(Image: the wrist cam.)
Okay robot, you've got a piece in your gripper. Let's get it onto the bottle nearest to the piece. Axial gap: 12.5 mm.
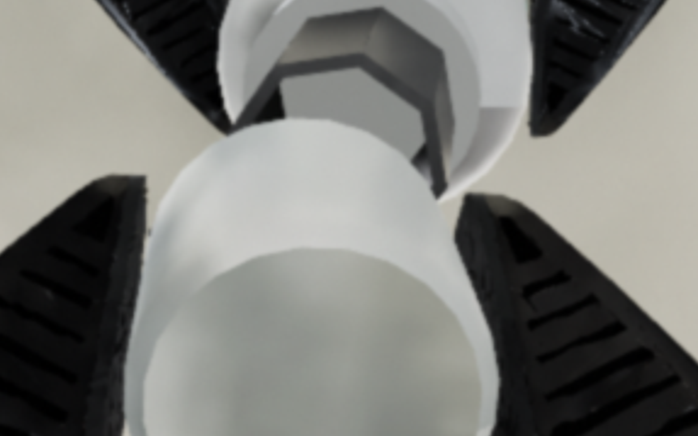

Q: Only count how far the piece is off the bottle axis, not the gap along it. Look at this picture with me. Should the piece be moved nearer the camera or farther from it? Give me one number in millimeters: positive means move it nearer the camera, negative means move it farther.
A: +6 mm

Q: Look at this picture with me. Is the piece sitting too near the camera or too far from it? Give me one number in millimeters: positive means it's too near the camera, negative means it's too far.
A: -6 mm

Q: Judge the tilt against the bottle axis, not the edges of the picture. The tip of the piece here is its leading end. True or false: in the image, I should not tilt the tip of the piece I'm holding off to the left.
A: True

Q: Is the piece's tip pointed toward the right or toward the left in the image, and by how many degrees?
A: Toward the left, 10°
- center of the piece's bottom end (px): [299, 264]
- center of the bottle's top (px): [336, 159]
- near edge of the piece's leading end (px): [351, 125]
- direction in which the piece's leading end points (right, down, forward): [-0.05, -0.28, 0.96]
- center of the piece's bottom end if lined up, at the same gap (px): [320, 200]
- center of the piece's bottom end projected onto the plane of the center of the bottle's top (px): [316, 218]
